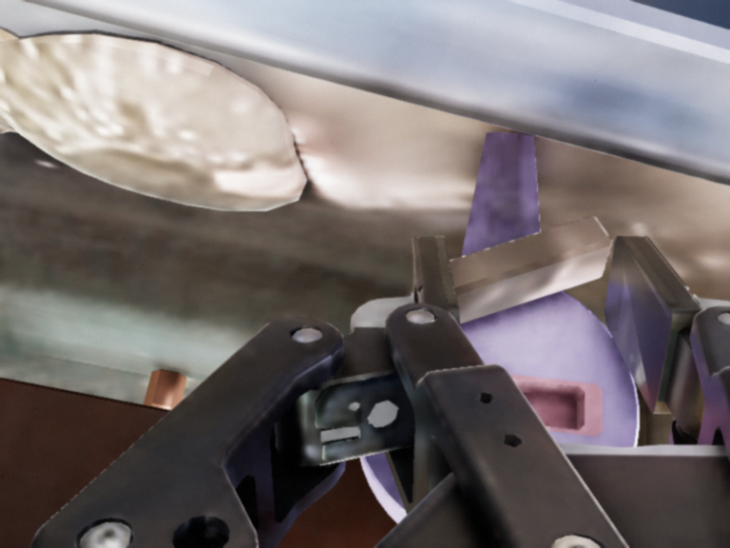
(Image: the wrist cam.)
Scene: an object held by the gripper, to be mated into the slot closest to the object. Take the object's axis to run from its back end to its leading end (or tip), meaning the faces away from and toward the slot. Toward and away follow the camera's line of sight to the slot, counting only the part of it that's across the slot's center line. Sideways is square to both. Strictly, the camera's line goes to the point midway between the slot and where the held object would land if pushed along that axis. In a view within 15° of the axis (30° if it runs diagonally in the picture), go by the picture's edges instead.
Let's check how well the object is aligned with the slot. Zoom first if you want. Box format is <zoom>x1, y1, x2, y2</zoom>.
<zoom>290, 160, 660, 530</zoom>
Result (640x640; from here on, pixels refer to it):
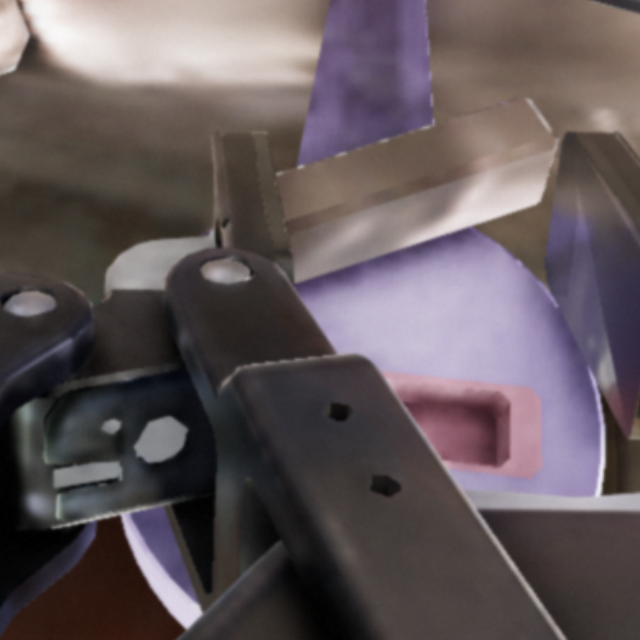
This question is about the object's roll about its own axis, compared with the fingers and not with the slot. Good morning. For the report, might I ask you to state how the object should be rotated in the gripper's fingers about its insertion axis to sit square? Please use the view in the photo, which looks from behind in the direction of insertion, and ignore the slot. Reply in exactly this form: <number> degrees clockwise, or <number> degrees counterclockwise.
20.9 degrees clockwise
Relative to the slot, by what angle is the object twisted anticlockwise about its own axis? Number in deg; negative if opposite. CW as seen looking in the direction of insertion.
27.6
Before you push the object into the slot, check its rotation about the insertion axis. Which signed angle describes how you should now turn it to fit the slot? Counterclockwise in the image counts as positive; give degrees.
-27.6°
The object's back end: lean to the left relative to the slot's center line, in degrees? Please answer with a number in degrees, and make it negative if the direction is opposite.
3.0
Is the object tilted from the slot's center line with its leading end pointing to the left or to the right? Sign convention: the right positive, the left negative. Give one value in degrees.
3.0
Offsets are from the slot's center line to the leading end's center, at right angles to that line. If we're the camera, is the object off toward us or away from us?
away from us
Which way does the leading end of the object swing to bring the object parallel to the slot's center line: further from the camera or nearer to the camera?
further
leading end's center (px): (398, 222)
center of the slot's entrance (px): (351, 411)
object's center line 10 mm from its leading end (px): (408, 177)
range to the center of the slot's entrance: 17.2 cm
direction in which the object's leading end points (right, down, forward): [0.04, 0.58, 0.81]
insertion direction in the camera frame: [0.05, 0.44, 0.90]
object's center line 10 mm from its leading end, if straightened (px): (408, 188)
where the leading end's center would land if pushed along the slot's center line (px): (395, 234)
